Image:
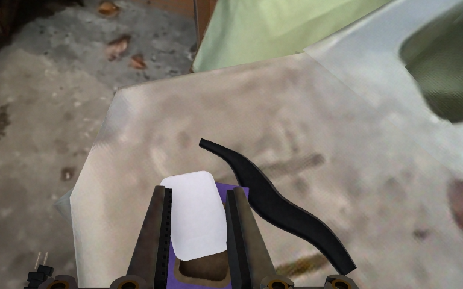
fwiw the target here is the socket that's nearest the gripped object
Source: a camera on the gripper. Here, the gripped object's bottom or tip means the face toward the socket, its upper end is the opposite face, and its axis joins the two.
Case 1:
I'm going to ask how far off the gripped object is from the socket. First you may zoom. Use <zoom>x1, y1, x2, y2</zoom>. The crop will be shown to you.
<zoom>120, 129, 280, 289</zoom>
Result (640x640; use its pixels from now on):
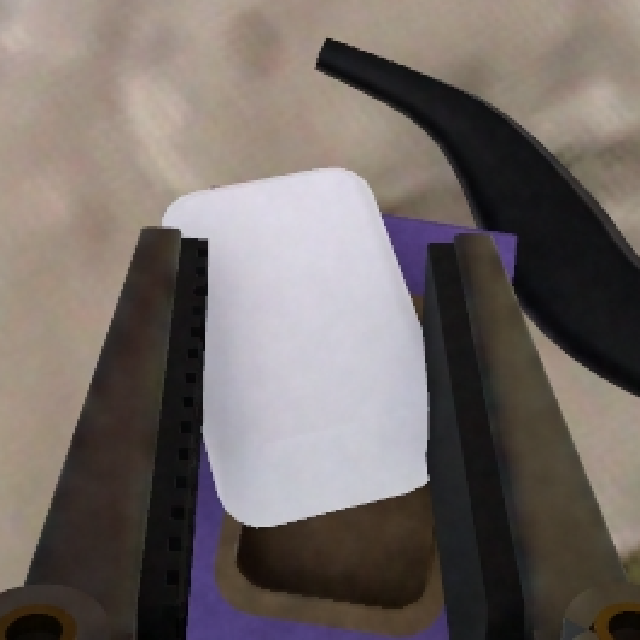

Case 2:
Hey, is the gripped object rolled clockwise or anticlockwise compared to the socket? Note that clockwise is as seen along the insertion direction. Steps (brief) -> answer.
Across its bottom, its midline runs from [195, 394] to [393, 351]
Matched to the socket, that would run from [195, 358] to [397, 387]
So it's rolled about 24° anticlockwise
So: anticlockwise

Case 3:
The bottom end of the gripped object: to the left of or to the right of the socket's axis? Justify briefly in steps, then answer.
Bottom at [296, 372], socket at [351, 449]
Gap along the axis ≈ 33.8 mm
Pushed straight in, it lands at [290, 442]
Its miss has a component of 60.7 px to the left
Scale that way ≈ 7.21 px/mm
Offset = 60.7 / 7.21 = 8.4 mm
So: left

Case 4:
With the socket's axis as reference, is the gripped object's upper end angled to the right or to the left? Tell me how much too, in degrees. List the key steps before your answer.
Bottom at [296, 372]
10 mm back along its center line: [299, 327]
If it were straight, that would be at [298, 347]
The difference has a component of 0.5 px to the right
At about 8.64 px/mm, that's 0.5 / 8.64 = 0.1 mm
Its upper end leans asin(0.1 / 10) = 1° that way, so its bottom points to the left
So: right, 1°

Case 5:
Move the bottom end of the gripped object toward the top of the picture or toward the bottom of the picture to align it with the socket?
down

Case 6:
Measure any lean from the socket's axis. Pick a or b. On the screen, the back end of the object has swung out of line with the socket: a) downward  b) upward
b

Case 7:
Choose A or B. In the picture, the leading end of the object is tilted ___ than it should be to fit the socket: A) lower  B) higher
A

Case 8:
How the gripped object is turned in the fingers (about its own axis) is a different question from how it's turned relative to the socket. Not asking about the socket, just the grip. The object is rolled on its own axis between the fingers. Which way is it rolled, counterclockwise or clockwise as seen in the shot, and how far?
Counterclockwise, 15°

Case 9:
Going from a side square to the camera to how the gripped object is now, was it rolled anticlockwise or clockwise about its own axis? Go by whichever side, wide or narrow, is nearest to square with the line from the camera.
anticlockwise
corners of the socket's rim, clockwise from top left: [281, 296], [464, 325], [426, 614], [227, 584]
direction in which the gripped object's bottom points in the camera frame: [-0.11, 0.66, 0.74]
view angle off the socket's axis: 14°
